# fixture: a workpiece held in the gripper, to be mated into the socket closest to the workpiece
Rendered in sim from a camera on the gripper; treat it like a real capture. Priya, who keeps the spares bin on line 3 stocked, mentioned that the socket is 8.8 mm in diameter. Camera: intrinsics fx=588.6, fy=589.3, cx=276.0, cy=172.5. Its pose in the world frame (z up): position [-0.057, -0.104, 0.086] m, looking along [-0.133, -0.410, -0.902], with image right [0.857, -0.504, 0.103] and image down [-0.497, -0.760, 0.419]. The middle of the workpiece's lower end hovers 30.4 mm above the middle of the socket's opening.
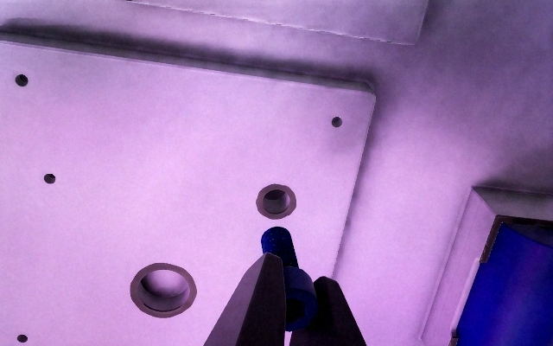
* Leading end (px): (275, 237)
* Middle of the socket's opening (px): (276, 202)
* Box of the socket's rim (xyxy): [262, 189, 290, 214]
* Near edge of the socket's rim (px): (273, 189)
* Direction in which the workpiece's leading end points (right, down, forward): [-0.11, -0.47, 0.88]
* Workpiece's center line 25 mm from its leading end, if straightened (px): (287, 294)
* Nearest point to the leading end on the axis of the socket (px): (287, 254)
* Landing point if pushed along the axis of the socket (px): (265, 187)
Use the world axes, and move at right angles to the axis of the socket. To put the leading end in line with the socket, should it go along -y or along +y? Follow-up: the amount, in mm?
-y, 6.2 mm
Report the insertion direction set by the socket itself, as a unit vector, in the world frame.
[0.00, 0.00, -1.00]
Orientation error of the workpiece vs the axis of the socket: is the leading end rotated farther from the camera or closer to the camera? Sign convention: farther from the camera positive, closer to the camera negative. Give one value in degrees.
-3
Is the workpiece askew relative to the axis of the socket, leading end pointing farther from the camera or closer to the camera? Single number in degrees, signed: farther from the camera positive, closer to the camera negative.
-3
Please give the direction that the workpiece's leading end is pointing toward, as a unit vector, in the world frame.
[0.03, 0.05, -1.00]
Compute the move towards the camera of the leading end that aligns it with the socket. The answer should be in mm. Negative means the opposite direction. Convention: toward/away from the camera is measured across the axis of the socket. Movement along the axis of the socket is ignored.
-5.8
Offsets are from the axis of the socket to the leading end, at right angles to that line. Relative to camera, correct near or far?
Far
